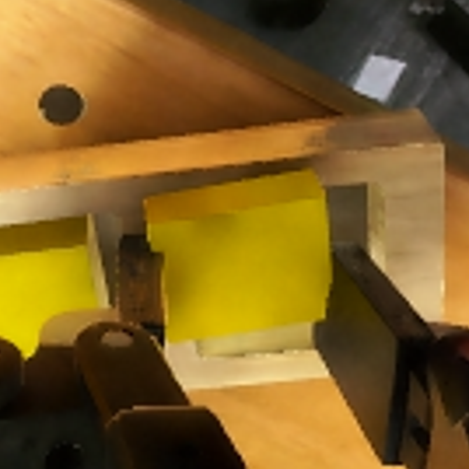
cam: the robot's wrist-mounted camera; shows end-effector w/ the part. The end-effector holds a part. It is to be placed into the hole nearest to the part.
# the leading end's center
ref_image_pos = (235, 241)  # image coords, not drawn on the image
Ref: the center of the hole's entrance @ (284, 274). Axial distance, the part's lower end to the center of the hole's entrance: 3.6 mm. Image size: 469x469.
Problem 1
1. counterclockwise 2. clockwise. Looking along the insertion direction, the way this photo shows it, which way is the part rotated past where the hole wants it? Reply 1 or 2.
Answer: 1

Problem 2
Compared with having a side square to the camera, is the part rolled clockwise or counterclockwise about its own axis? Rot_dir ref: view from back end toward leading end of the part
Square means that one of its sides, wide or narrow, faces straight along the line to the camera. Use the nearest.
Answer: Clockwise

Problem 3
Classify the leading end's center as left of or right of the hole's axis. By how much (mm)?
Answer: Left, 7.7 mm

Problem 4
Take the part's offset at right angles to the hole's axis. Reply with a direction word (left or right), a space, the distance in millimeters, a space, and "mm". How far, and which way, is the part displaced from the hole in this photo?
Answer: left 7.7 mm

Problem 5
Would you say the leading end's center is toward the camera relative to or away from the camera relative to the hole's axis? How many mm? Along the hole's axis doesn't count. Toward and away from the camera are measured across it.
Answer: Toward, 12.4 mm

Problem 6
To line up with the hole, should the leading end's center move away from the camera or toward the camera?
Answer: Away

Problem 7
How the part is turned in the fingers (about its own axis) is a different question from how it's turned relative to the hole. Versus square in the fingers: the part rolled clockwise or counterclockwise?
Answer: Counterclockwise
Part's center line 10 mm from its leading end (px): (243, 271)
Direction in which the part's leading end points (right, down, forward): [0.00, -0.34, 0.94]
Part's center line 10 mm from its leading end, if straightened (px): (242, 272)
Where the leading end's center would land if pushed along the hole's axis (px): (233, 231)
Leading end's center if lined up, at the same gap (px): (287, 285)
